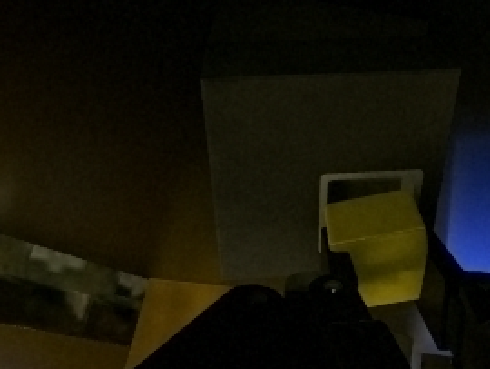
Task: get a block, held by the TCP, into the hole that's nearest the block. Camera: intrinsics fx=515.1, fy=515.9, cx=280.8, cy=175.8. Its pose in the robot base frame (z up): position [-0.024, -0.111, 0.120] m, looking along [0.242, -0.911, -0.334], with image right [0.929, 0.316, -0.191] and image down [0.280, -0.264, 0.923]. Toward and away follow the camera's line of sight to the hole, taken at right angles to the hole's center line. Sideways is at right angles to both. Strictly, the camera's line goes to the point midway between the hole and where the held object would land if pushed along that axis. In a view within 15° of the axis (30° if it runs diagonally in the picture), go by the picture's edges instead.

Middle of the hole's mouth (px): [368, 213]
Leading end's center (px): [371, 228]
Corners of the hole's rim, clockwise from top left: [328, 180], [415, 175], [406, 243], [325, 248]
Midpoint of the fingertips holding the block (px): [374, 256]
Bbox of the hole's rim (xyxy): [325, 175, 415, 248]
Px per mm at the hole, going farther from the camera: 2.4
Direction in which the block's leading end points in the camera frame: [-0.01, -0.51, 0.86]
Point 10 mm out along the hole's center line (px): [375, 231]
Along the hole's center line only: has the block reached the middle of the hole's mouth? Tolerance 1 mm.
No
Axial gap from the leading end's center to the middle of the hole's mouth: 4.5 mm
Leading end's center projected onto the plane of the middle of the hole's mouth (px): [369, 220]
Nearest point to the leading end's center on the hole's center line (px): [371, 221]
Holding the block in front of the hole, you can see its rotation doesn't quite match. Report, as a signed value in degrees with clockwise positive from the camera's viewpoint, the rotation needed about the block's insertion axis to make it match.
+12 degrees
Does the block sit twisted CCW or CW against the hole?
It sits twisted 12° CCW.
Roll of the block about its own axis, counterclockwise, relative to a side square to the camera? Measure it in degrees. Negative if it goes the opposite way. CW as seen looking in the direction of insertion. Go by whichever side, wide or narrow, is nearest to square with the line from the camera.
-4
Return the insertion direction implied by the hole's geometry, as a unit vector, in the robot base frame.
[0.00, -0.66, -0.75]
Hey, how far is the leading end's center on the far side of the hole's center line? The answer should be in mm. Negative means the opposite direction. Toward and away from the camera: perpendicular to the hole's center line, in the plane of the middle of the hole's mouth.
2.8
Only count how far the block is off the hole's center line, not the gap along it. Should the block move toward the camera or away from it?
toward
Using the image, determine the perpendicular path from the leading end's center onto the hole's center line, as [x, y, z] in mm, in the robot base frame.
[-1.3, 2.0, -1.7]
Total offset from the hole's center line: 2.9 mm
